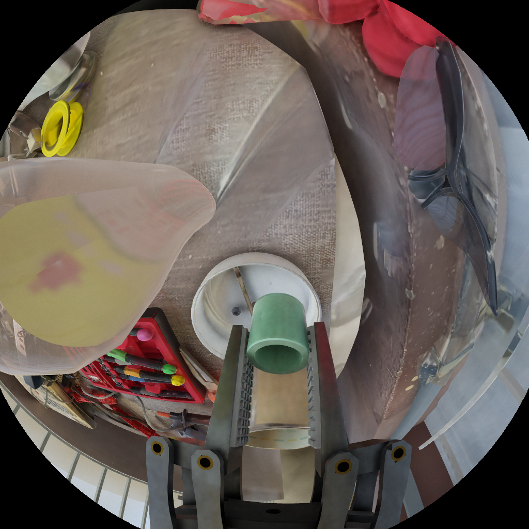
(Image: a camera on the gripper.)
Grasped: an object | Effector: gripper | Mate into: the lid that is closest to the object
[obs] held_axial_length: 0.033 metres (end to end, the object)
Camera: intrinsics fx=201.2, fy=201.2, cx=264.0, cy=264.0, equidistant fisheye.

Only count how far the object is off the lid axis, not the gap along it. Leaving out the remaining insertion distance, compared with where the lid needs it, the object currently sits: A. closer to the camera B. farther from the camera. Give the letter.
A
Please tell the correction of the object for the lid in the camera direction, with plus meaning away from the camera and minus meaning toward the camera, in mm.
+25 mm
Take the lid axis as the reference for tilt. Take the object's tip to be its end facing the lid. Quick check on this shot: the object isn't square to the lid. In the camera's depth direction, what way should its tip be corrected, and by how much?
Away from the camera, 6°
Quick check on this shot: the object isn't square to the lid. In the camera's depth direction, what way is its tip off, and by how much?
Toward the camera, 6°
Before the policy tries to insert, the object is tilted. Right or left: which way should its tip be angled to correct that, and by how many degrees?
Left, 6 degrees
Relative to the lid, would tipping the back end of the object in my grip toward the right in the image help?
Yes
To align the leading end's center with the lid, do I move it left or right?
Left
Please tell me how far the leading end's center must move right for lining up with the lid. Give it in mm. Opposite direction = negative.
-15
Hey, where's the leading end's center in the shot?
(279, 311)
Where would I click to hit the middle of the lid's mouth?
(256, 324)
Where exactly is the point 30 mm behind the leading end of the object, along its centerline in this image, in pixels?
(278, 355)
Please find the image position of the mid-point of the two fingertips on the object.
(279, 341)
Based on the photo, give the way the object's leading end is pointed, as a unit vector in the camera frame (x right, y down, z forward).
[0.07, -0.48, 0.87]
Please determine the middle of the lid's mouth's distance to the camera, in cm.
14.4 cm
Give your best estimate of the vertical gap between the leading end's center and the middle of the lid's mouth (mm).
20 mm
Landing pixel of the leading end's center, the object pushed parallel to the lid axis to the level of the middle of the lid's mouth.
(276, 292)
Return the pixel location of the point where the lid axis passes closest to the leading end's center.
(256, 344)
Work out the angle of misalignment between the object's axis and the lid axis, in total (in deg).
8 degrees
